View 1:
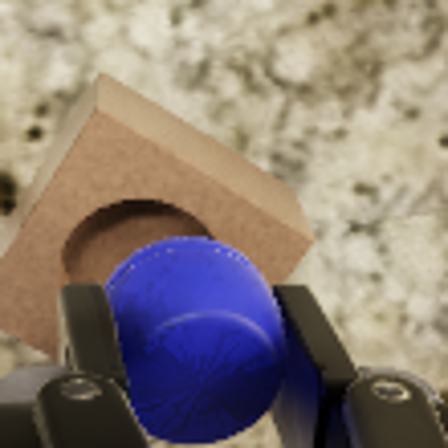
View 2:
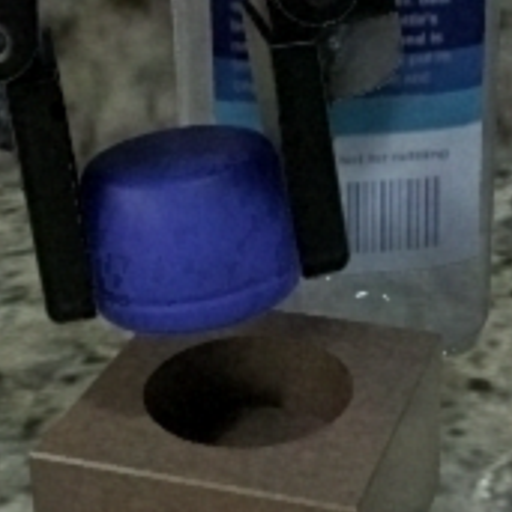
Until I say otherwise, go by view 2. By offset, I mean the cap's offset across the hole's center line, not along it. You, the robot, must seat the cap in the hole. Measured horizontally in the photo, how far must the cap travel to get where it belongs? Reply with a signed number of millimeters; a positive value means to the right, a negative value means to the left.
+6.6 mm
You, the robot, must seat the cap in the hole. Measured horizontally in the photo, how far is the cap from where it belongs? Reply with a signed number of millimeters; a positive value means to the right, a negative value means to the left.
-6.6 mm
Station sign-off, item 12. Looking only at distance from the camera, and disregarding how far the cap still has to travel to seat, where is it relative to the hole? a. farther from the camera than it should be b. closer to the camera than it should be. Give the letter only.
b
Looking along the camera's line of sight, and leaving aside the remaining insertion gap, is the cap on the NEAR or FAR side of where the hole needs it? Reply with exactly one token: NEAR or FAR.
NEAR
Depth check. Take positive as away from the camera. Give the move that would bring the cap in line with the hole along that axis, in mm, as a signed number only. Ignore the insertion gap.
+3.4
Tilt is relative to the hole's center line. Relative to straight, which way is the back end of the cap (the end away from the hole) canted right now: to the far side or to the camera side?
Far side
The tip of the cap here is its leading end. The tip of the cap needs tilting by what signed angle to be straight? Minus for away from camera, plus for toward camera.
-4°
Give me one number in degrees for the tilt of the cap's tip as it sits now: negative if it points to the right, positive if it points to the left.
-6°
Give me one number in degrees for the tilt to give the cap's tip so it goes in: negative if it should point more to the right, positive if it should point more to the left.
+6°
